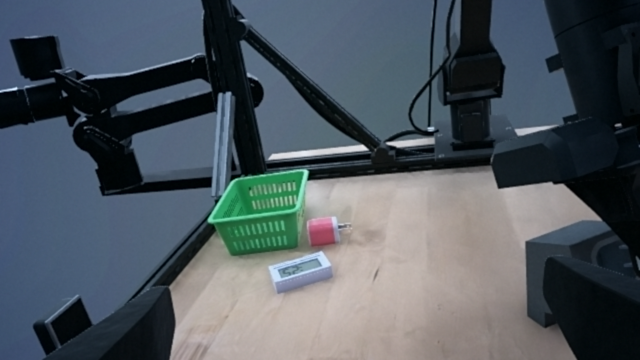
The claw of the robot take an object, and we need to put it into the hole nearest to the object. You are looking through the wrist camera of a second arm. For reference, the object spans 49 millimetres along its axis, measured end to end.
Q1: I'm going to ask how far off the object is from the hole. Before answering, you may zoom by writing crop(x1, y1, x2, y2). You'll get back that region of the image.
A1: crop(520, 180, 640, 300)
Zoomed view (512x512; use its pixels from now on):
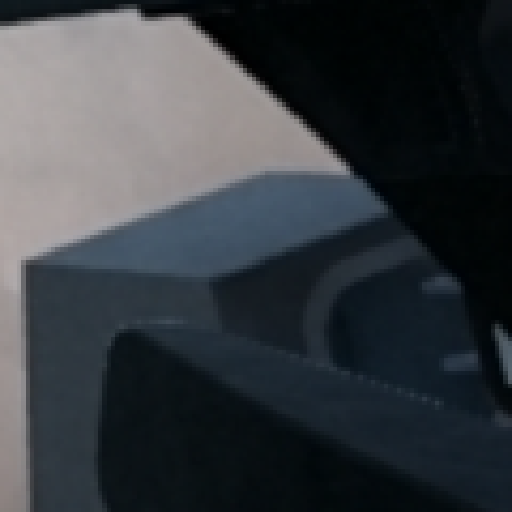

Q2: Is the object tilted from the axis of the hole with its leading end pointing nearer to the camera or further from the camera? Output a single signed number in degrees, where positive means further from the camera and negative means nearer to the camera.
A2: -2

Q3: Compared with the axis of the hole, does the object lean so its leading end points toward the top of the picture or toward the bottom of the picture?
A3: down

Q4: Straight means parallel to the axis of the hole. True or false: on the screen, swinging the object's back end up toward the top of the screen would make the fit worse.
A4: True

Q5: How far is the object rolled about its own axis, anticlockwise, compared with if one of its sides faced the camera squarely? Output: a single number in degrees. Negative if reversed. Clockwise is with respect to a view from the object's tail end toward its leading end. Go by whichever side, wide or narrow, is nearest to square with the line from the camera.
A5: 12

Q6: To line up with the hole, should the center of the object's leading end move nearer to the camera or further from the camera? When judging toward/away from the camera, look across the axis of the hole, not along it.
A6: further

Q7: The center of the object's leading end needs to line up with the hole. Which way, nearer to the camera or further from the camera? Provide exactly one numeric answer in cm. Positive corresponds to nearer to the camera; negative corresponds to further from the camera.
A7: -0.24
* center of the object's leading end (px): (440, 323)
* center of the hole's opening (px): (413, 362)
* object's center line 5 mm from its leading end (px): (468, 323)
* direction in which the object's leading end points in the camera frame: [-0.31, 0.14, 0.94]
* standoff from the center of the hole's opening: 0.71 cm
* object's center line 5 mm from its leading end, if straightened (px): (467, 326)
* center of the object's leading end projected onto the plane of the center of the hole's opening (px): (404, 319)
